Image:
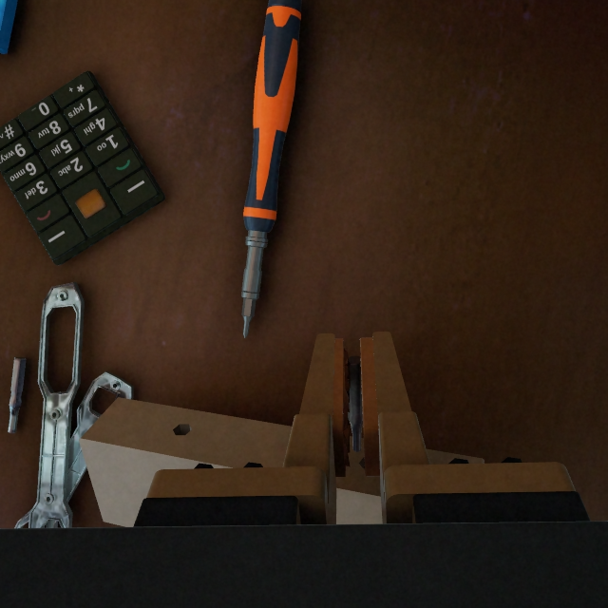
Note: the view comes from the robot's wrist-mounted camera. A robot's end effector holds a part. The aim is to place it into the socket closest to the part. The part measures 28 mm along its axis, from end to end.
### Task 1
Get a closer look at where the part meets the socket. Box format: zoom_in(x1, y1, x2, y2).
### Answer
zoom_in(270, 320, 460, 510)
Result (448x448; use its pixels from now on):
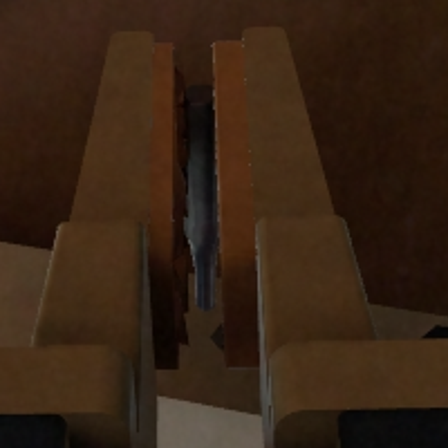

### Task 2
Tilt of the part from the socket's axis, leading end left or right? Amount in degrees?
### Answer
Left, 0.4 deg

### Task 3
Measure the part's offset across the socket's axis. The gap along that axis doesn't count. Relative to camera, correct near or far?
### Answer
Far

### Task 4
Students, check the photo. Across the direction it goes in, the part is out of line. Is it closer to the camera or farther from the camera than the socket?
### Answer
Closer

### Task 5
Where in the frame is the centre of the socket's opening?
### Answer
(235, 337)

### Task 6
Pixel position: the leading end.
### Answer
(206, 306)

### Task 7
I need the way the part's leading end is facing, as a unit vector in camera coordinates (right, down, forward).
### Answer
[0.06, 0.88, 0.48]

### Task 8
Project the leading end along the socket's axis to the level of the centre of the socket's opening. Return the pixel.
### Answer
(207, 349)
